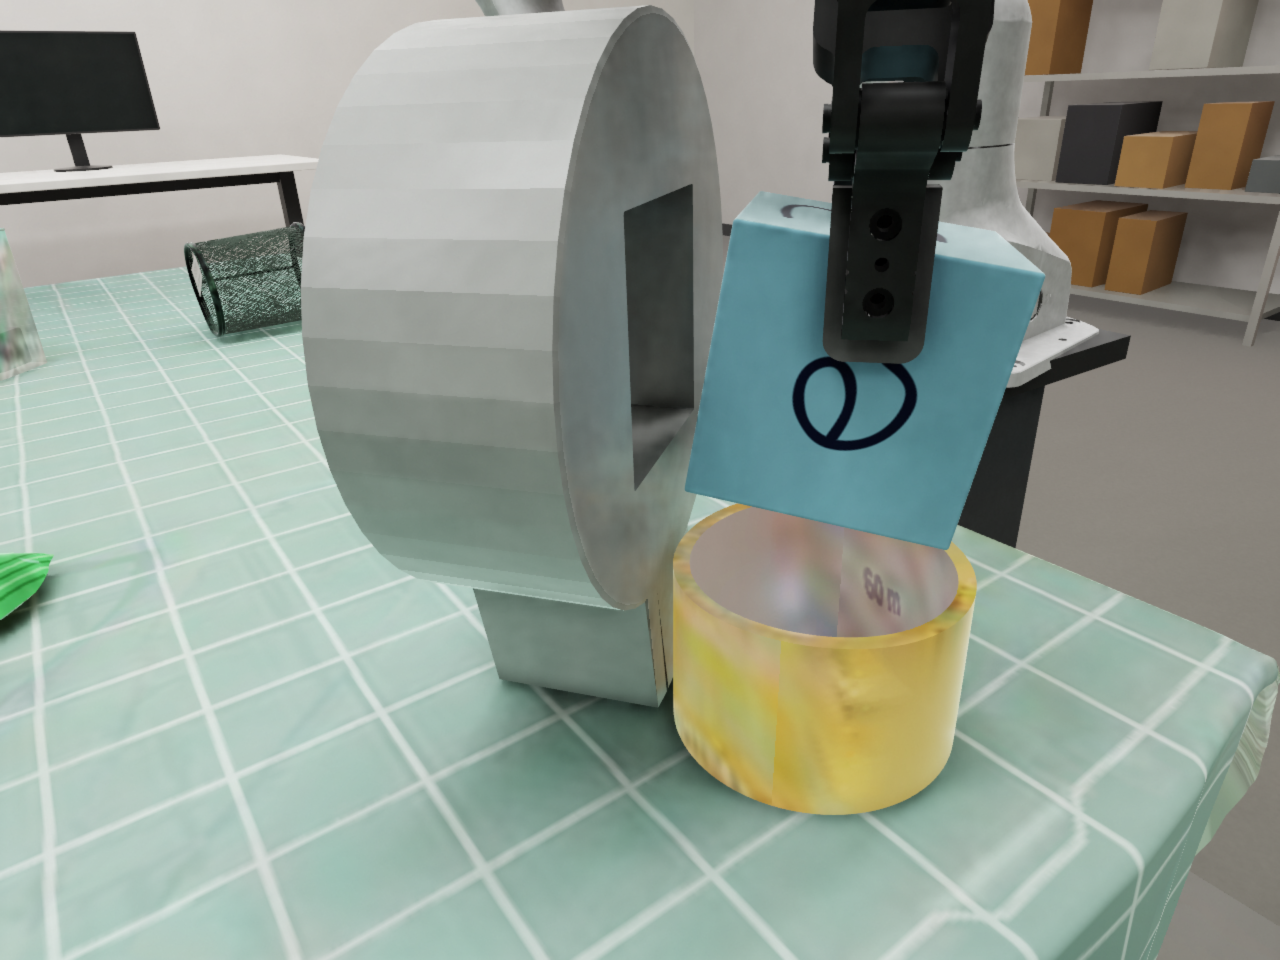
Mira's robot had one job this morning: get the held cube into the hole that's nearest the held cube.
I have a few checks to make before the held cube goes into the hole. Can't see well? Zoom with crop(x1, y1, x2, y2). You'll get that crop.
crop(460, 10, 1100, 650)
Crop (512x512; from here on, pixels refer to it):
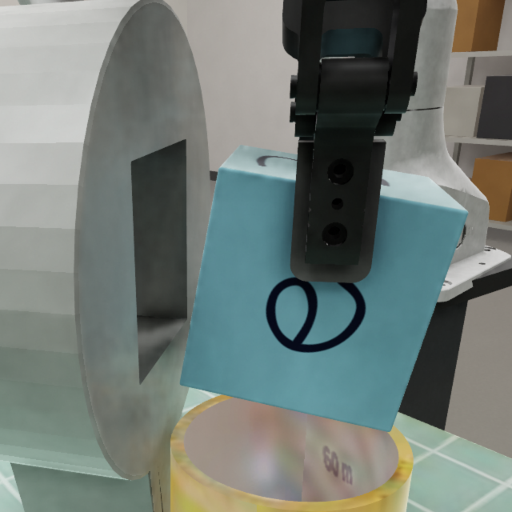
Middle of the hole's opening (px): (164, 255)
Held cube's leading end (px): (210, 258)
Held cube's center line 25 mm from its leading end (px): (282, 272)
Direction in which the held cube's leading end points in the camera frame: [-0.97, -0.22, 0.14]
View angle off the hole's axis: 74.6 degrees
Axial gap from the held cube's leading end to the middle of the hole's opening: 17 mm
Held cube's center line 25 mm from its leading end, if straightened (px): (283, 261)
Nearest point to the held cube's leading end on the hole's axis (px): (210, 257)
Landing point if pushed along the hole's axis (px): (164, 255)
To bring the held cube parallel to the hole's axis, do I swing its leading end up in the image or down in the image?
Down
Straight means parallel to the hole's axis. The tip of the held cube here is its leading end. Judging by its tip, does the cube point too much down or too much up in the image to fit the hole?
up
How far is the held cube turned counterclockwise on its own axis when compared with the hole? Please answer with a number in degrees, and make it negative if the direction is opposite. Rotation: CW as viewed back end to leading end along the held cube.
-0.8
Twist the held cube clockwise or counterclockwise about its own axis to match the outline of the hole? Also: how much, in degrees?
Counterclockwise, 0.8 degrees
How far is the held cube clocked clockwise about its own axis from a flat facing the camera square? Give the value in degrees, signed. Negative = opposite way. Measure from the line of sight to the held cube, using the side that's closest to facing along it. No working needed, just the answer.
-15.4
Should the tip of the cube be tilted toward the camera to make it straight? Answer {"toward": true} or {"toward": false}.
{"toward": false}
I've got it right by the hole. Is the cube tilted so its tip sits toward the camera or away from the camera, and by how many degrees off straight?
Tip toward the camera, 7.0°
